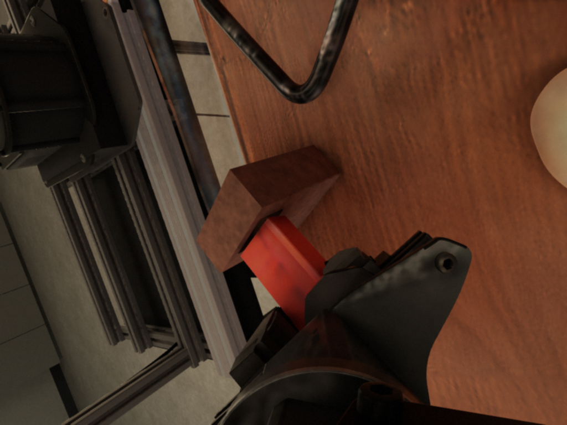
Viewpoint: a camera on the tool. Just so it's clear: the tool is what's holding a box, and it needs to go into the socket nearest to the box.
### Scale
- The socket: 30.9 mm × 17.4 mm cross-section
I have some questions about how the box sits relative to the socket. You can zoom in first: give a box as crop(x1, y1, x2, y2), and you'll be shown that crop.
crop(180, 150, 320, 290)
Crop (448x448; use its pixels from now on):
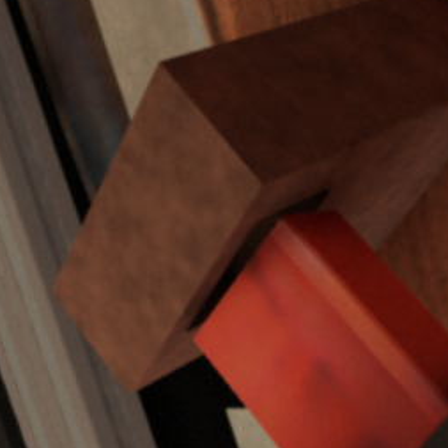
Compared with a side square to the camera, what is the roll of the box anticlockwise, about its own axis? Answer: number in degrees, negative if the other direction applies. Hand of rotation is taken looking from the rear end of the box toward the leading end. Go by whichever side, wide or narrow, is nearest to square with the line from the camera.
33
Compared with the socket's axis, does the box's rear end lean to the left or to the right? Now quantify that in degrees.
1° left
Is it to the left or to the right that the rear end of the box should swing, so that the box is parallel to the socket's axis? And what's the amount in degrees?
1° right
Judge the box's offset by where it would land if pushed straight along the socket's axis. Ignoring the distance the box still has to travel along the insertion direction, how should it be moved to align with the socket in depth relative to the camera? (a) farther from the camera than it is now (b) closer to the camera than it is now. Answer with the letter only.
a
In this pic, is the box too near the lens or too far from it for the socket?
Too near
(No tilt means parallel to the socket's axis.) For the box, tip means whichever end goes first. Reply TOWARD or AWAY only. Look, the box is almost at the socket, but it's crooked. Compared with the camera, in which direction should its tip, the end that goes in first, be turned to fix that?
TOWARD
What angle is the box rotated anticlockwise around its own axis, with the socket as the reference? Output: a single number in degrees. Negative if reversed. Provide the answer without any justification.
-16
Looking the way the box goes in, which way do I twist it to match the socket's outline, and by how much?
Counterclockwise, 16°
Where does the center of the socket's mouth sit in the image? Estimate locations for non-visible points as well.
(257, 261)
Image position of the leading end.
(262, 271)
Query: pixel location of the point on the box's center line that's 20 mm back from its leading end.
(338, 367)
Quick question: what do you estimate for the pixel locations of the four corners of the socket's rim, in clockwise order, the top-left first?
(256, 221), (333, 185), (257, 294), (184, 333)
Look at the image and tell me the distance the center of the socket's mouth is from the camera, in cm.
18.3 cm
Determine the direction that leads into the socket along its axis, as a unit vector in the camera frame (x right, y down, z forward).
[-0.63, -0.73, 0.27]
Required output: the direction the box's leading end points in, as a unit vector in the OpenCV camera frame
[-0.60, -0.70, 0.39]
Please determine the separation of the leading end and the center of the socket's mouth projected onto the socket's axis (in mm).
2.6
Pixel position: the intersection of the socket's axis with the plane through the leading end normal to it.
(267, 273)
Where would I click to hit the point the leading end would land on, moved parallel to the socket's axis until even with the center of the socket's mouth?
(252, 259)
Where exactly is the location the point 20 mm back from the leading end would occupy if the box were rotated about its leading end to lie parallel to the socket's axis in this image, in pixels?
(342, 368)
